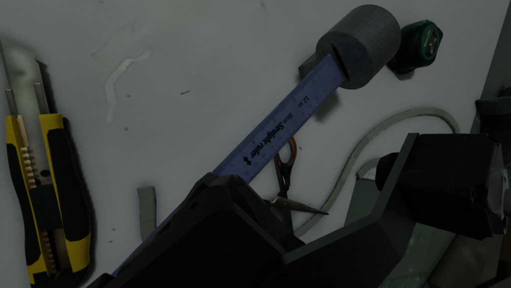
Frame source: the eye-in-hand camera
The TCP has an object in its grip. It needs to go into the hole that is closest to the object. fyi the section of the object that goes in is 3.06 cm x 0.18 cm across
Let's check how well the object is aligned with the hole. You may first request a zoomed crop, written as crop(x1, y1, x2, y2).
crop(270, 20, 400, 150)
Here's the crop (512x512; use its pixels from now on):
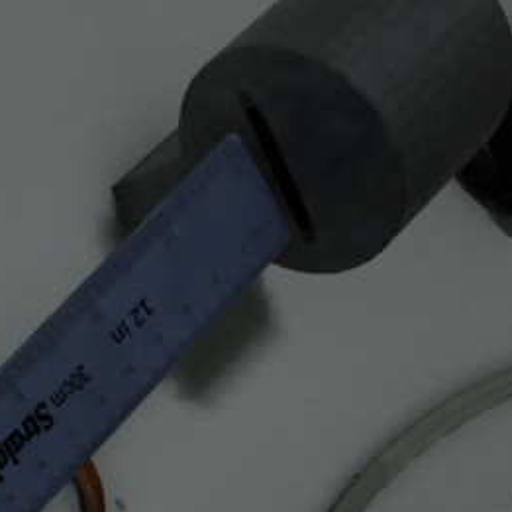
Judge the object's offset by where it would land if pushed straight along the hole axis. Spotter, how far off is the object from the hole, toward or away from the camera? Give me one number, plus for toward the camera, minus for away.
-1.5 mm
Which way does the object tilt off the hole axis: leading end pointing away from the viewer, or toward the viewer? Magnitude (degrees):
Toward, 2°
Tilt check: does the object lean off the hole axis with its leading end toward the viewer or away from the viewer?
Toward
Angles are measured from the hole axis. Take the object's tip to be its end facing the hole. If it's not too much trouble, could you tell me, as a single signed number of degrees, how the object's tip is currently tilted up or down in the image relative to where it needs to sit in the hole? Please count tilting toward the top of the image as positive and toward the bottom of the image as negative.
+2°
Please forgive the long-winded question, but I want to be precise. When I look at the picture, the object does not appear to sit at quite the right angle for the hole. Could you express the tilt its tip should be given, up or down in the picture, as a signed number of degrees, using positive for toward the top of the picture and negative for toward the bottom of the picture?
-2°
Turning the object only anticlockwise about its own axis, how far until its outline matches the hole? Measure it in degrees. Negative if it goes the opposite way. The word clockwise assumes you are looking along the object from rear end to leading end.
-1
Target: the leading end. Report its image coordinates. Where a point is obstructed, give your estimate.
(265, 184)
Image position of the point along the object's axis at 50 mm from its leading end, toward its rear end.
(129, 327)
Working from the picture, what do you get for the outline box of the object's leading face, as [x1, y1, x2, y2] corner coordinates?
[233, 132, 293, 234]
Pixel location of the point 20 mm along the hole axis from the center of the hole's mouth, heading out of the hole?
(226, 222)
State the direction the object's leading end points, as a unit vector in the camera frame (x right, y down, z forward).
[0.68, -0.71, 0.19]
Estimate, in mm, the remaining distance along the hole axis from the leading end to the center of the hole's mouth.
4.3 mm
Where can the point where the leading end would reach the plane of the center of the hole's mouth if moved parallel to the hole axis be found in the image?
(276, 173)
